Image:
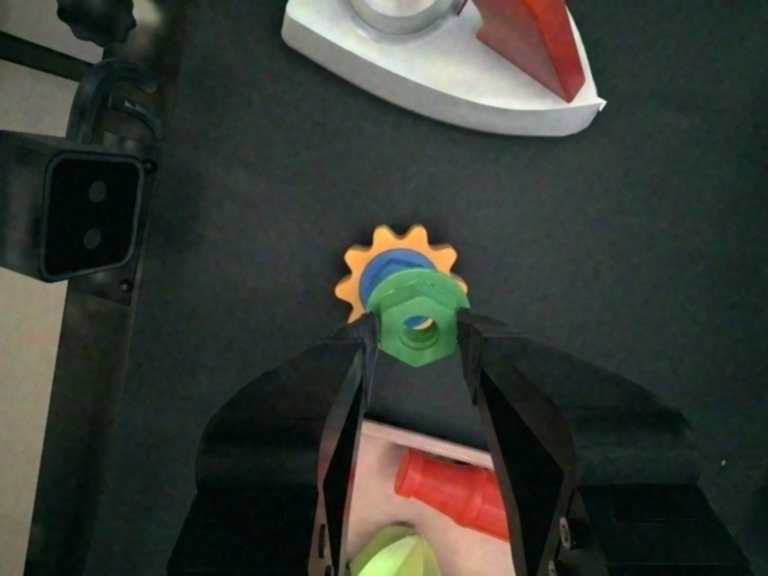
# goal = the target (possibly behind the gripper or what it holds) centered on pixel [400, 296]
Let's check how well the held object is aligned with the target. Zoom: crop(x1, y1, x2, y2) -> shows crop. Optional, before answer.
crop(310, 200, 500, 390)
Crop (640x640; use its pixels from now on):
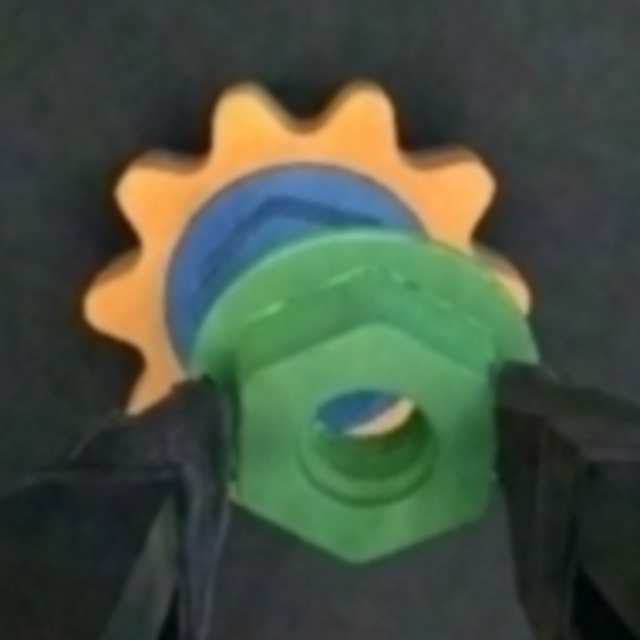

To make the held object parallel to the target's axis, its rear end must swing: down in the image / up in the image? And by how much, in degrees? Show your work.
Leading end at (362, 378)
10 mm back along its center line: (366, 435)
If it were straight, that would be at (366, 409)
The difference has a component of 27.6 px down in the image
At about 10.21 px/mm, that's 27.6 / 10.21 = 2.7 mm
Its rear end leans asin(2.7 / 10) = 16° that way, so its leading end points up in the image
Final answer: 16° up

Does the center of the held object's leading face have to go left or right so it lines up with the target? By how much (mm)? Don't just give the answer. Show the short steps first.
Leading end at (362, 378), target at (305, 325)
Gap along the axis ≈ 23.9 mm
Pushed straight on, it lands at (354, 319)
Its miss has a component of 48.7 px right
Scale that way ≈ 8.75 px/mm
Offset = 48.7 / 8.75 = 5.6 mm
Final answer: 5.6 mm left
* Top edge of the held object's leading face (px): (367, 224)
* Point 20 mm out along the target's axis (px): (306, 374)
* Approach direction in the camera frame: [0.03, -0.23, 0.97]
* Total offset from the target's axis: 5.6 mm
